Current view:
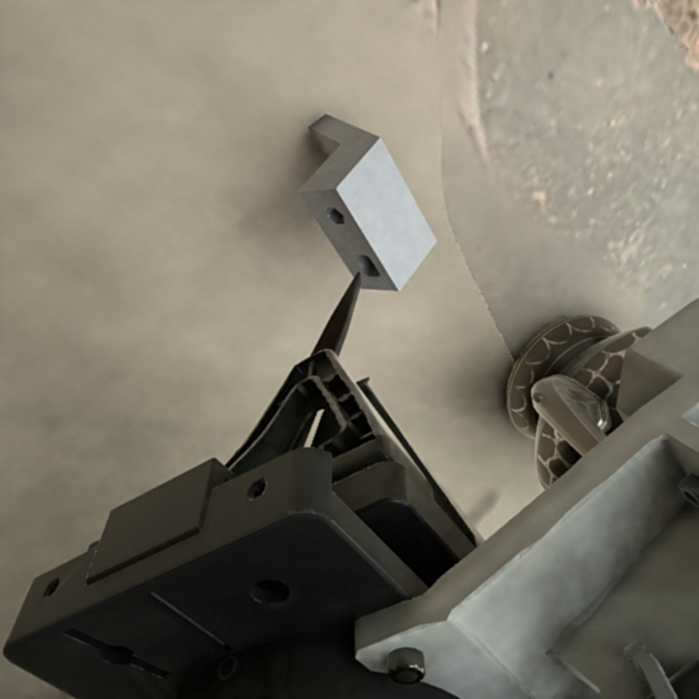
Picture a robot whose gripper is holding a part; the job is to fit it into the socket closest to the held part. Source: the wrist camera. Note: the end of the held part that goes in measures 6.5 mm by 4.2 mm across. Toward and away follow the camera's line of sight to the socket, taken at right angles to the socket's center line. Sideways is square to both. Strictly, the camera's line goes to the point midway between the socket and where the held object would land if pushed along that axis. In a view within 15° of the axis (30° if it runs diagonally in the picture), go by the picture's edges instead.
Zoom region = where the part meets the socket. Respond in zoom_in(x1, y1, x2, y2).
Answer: zoom_in(290, 240, 410, 360)
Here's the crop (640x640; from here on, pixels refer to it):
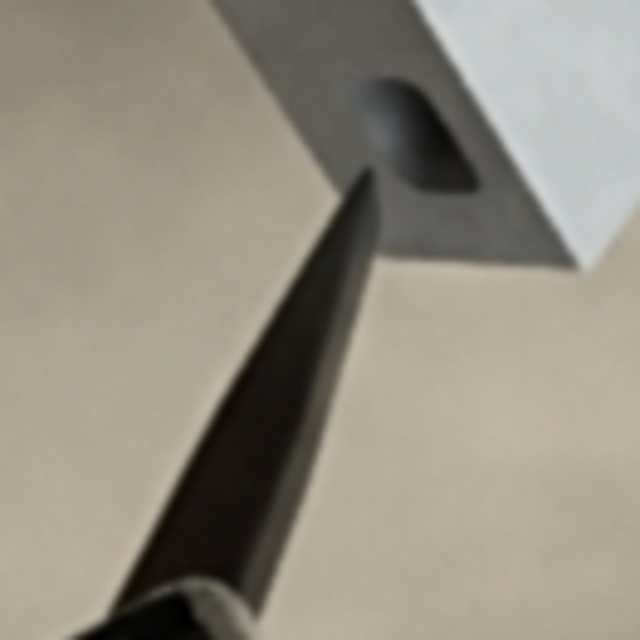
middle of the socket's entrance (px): (411, 136)
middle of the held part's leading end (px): (373, 195)
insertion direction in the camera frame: [0.55, -0.73, 0.41]
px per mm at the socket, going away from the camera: 8.0
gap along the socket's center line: 3.6 mm
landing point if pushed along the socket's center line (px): (403, 157)
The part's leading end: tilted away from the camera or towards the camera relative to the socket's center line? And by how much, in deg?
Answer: away, 13.2°
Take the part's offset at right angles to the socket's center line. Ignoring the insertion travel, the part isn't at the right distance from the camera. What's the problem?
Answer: It's too far from the camera.
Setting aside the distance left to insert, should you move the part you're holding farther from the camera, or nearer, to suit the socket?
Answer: Nearer
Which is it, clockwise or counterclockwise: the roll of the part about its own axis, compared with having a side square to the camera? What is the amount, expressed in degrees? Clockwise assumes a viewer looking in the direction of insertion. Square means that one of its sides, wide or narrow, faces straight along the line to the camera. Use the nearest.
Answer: counterclockwise, 23.0°
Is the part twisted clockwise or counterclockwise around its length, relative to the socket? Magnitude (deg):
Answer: clockwise, 24.2°
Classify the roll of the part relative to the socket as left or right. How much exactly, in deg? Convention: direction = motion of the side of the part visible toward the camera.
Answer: right, 24.2°
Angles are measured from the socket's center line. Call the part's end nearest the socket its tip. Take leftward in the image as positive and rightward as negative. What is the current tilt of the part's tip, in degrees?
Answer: 10.7°
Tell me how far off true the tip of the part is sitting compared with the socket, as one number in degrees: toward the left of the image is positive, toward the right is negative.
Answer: 10.7°
